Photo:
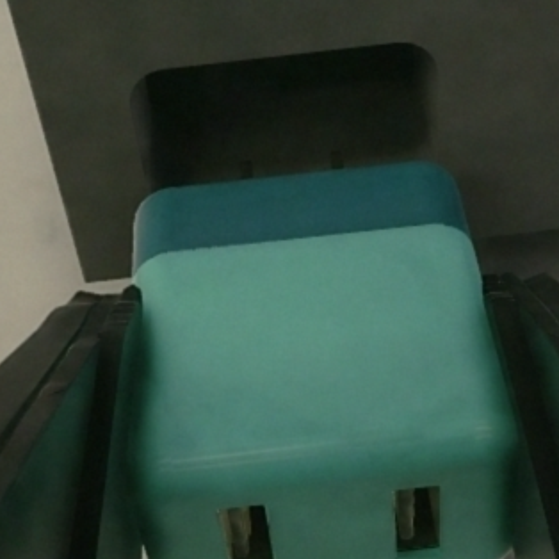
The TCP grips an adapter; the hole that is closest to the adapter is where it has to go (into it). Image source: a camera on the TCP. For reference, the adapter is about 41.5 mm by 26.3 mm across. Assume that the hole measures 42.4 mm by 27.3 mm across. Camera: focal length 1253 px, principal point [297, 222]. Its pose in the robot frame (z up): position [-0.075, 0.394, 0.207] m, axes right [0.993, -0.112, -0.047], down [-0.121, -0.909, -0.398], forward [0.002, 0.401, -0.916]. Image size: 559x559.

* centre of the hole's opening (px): [288, 135]
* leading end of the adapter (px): [291, 165]
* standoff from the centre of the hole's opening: 1.6 mm
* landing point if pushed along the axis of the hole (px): [290, 158]
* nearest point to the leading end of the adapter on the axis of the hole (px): [289, 142]
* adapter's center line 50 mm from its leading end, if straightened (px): [326, 447]

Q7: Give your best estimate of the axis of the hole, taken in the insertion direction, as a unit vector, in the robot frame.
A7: [0.00, 0.92, -0.40]

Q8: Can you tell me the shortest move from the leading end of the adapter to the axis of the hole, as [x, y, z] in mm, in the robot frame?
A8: [0.1, 1.7, 3.8]

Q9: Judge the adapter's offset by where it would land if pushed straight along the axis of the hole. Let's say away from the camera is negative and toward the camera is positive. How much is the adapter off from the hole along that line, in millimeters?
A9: -4.2 mm

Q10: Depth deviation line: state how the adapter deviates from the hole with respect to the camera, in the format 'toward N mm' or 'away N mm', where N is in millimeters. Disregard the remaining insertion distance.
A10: away 4.2 mm

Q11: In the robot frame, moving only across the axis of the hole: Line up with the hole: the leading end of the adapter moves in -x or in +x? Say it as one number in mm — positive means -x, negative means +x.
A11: -0.1

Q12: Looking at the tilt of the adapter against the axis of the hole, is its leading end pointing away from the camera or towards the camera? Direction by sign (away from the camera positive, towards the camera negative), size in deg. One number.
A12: 0

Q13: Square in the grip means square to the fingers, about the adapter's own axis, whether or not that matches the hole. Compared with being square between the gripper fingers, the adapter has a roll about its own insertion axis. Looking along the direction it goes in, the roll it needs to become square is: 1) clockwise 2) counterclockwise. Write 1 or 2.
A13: 1

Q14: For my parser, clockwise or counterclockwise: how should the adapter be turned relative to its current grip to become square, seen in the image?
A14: clockwise

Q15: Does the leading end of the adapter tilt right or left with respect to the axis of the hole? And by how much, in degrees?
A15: right, 1°

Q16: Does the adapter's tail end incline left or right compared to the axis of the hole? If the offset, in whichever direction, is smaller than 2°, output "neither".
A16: neither
